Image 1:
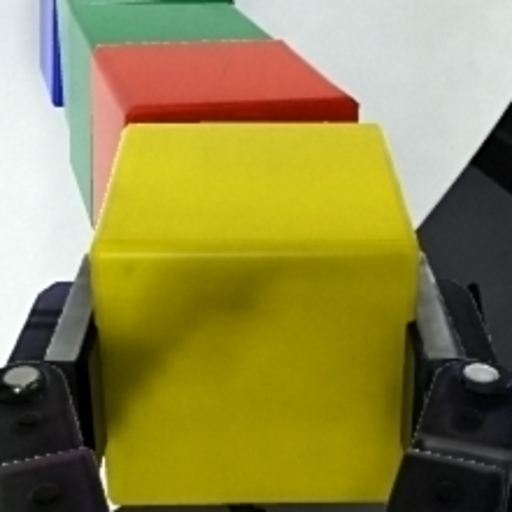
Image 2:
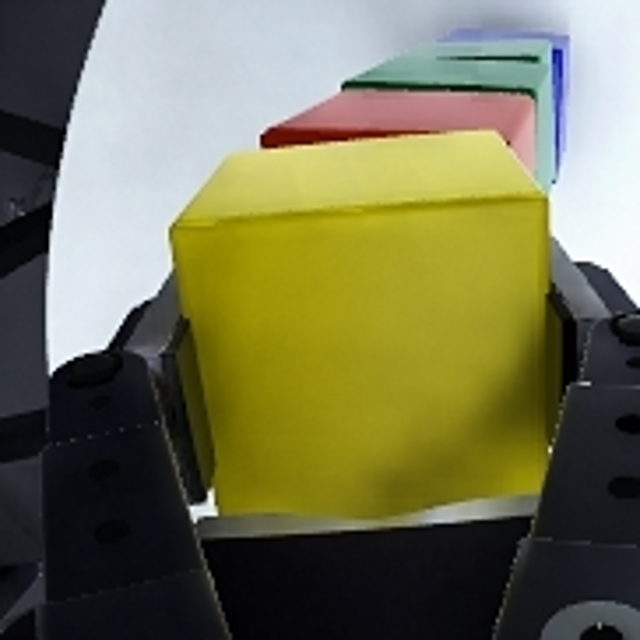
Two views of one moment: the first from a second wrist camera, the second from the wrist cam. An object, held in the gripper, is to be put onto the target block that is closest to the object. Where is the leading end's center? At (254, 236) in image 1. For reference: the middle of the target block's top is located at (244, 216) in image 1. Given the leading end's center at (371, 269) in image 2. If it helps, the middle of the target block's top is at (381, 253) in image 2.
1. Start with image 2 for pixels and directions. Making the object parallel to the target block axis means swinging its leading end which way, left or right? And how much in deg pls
17° right
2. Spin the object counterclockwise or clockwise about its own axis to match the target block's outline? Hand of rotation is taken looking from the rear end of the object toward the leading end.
Clockwise
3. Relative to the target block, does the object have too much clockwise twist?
No.
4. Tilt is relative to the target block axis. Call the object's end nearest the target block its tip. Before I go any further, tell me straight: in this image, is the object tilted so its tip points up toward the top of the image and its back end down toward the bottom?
No
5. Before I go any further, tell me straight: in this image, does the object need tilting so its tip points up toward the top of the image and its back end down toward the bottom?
Yes
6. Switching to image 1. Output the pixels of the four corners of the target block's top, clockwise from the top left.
(126, 112), (363, 100), (346, 306), (126, 332)
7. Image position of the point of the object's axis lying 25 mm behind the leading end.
(253, 300)
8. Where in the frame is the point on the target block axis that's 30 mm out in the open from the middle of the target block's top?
(290, 282)
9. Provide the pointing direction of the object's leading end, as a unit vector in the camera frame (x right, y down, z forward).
[-0.01, -0.37, 0.93]
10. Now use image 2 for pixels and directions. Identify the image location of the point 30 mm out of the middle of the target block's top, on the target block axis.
(333, 314)
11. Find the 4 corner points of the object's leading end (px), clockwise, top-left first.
(221, 152), (498, 127), (507, 377), (257, 397)
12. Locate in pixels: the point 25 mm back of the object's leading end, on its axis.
(374, 320)
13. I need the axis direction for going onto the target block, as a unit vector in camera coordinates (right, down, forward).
[0.32, -0.41, 0.86]
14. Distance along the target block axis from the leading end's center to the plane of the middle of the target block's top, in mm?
9 mm
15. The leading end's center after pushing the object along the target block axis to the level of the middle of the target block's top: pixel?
(384, 252)
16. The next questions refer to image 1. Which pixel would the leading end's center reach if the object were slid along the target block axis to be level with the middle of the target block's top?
(242, 217)
